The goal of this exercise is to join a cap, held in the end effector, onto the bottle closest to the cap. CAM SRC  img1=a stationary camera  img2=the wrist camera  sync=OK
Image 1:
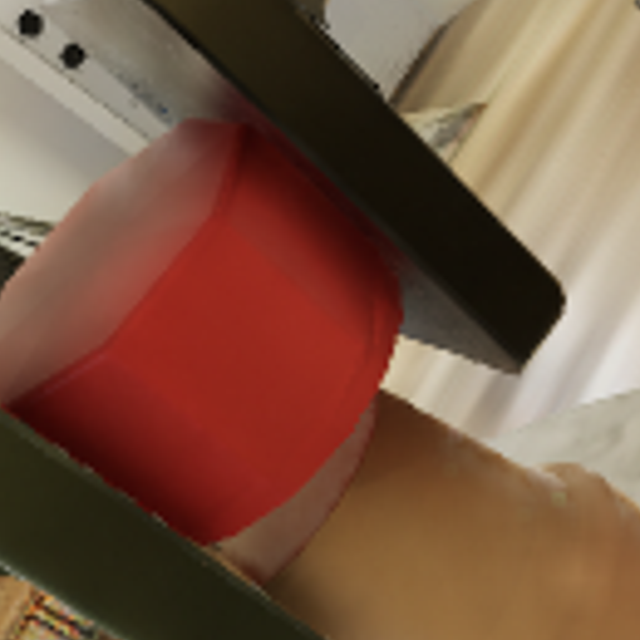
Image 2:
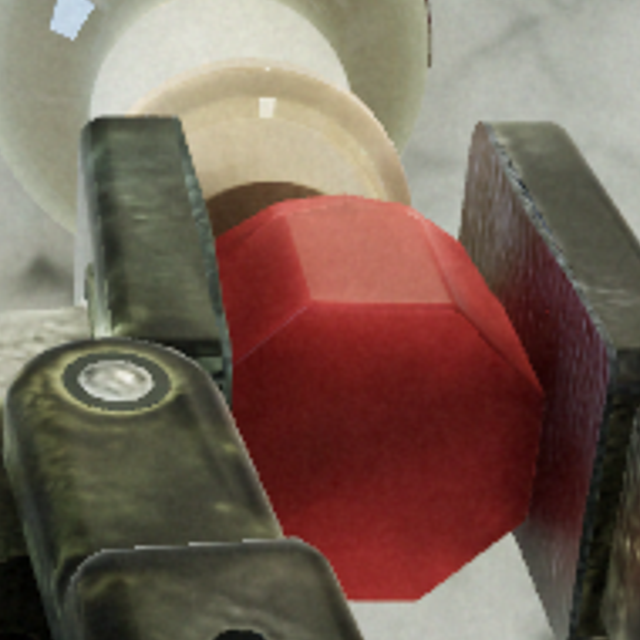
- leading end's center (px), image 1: (266, 394)
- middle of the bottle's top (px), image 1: (294, 483)
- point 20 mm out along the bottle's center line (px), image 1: (49, 317)
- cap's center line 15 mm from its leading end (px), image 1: (99, 254)
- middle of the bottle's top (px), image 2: (269, 298)
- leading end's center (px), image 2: (327, 344)
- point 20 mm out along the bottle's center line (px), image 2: (296, 394)
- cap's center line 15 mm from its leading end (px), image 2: (365, 461)
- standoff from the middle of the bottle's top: 6 mm
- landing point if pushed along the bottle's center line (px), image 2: (319, 319)
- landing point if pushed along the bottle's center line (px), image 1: (331, 441)
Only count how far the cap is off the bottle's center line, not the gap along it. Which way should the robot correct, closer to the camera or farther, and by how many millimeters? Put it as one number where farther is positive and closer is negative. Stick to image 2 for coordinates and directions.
-3 mm
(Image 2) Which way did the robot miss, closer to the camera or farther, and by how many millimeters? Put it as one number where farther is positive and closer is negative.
+3 mm
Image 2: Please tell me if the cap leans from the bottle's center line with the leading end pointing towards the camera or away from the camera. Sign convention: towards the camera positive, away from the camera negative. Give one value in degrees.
+11.6
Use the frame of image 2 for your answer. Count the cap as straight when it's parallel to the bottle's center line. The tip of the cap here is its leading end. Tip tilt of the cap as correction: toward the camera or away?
As correction, the tip should be tilted 11.6° away from the camera.
